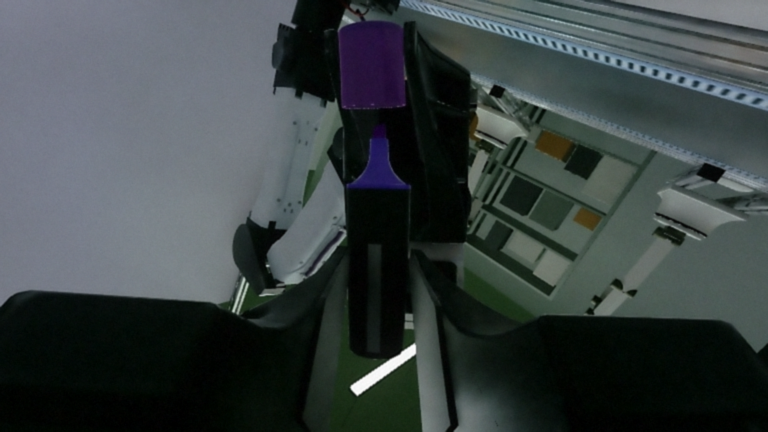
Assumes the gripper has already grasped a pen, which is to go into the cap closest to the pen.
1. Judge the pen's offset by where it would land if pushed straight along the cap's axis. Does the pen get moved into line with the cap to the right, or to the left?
left
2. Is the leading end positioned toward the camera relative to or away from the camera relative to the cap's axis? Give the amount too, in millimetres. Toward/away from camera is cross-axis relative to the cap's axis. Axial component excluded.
Can't tell exactly from this view: probably between 7.0 mm toward and 10.0 mm away. I'd look again from closer, or from another side.
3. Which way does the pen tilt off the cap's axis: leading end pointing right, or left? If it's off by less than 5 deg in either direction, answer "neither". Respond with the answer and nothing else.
neither
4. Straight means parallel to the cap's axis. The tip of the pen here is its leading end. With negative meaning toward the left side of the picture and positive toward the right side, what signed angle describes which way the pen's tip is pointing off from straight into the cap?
+3°
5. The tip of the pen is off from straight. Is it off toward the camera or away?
away
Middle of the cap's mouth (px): (373, 106)
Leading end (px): (379, 123)
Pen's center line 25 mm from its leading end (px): (378, 182)
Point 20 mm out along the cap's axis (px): (375, 154)
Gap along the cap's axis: 7.1 mm
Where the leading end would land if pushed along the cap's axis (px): (379, 106)
